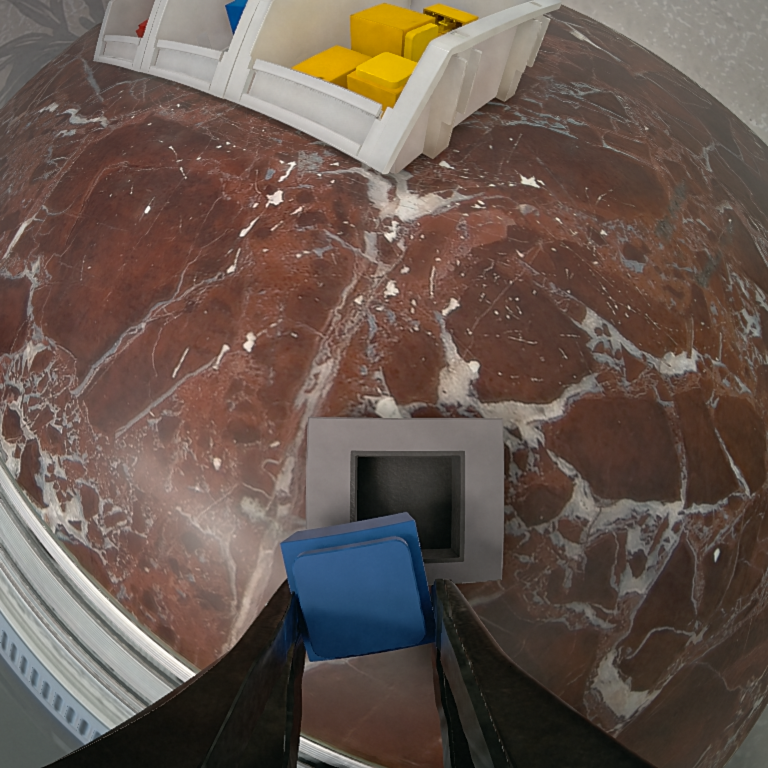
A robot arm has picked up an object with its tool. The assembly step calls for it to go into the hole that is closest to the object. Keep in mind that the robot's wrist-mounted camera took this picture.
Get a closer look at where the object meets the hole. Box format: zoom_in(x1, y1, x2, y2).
zoom_in(240, 330, 560, 650)
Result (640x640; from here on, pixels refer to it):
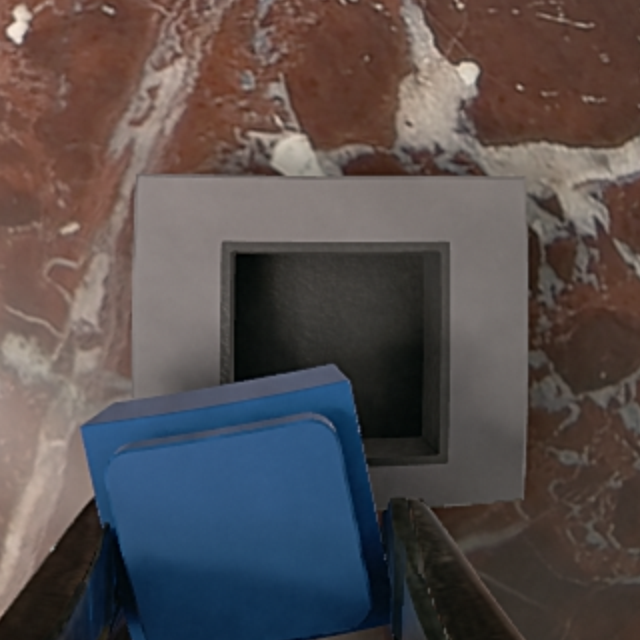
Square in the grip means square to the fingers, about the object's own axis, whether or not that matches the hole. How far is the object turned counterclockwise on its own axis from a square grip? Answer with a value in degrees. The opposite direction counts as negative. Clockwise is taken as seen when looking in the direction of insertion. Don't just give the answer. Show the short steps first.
Across its leading end, its midline runs from (134,508) to (356,470)
Square in the fingers, that would run from (131,487) to (358,491)
So it's rolled about 12° counterclockwise
Answer: +12
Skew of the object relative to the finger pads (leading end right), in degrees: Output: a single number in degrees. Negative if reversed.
+1
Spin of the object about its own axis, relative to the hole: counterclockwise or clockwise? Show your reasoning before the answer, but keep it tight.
Across its leading end, its midline runs from (134,508) to (356,470)
Matched to the hole, that would run from (131,487) to (358,491)
So it's rolled about 12° counterclockwise
Answer: counterclockwise
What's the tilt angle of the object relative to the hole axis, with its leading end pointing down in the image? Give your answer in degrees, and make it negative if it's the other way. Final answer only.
+1
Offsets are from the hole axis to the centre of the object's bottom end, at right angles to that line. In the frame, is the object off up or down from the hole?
down
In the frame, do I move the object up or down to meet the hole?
up
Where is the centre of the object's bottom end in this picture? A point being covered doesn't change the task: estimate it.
(244,492)
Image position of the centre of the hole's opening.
(336,356)
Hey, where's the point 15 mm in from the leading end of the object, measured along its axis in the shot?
(241,523)
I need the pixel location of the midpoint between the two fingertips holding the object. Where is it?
(259,538)
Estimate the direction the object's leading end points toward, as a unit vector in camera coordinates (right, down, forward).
[-0.03, 0.24, 0.97]
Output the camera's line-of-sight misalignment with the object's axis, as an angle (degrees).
15
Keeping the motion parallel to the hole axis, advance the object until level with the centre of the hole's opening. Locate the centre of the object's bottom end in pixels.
(247,469)
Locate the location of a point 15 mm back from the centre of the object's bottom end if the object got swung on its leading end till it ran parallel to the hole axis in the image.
(240,526)
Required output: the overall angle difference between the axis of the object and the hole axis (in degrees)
2
